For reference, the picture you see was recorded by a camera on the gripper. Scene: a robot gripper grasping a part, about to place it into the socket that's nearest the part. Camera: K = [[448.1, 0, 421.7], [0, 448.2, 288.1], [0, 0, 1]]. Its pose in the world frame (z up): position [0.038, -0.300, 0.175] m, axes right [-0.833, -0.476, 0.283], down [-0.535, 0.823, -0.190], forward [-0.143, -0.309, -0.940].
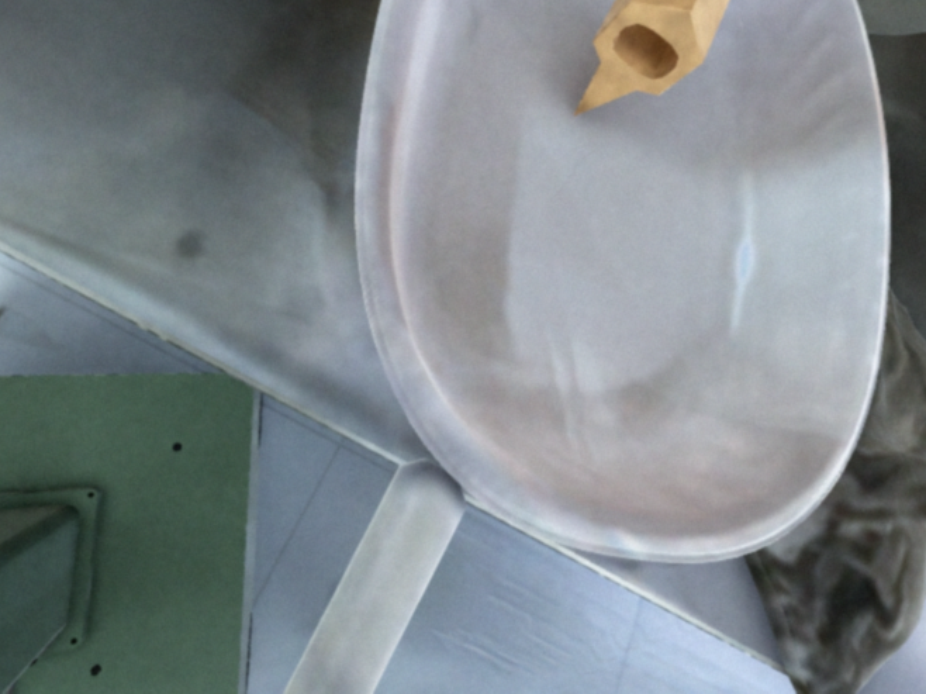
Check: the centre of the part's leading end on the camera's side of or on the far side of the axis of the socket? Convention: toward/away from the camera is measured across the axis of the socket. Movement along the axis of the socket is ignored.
Far side

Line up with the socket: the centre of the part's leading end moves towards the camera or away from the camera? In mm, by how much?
Towards, 7.8 mm

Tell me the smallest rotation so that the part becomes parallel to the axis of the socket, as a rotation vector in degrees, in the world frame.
[2, 0, 1]

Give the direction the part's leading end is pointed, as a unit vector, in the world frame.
[-0.01, -1.00, 0.03]

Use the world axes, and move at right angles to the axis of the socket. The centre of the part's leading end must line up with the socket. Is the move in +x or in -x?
+x

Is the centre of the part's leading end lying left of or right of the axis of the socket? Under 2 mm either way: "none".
none

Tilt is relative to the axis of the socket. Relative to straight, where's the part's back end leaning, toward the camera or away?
It's leaning away from the camera.

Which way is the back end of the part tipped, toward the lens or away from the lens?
Away from the lens

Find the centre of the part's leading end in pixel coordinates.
[442, 468]

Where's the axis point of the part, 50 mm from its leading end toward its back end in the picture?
[348, 650]

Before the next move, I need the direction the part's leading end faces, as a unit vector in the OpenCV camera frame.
[0.49, -0.82, 0.28]

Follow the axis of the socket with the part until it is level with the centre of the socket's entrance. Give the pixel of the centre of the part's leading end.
[636, 68]
